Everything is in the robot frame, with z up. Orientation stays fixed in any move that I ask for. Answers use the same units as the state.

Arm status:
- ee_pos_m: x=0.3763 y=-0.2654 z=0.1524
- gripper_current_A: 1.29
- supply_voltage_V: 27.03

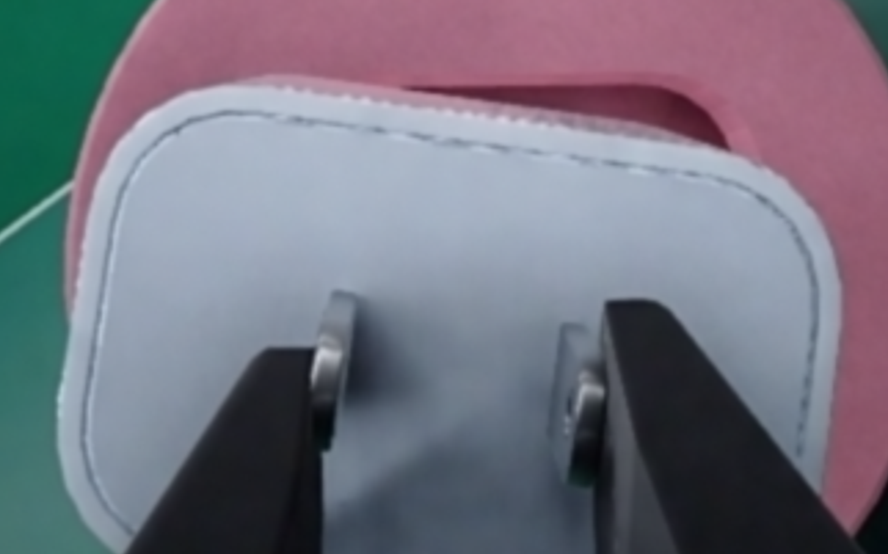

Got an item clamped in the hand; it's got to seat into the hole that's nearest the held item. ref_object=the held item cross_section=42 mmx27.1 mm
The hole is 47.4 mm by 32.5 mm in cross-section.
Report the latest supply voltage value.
27.03 V
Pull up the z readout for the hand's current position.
0.1524 m
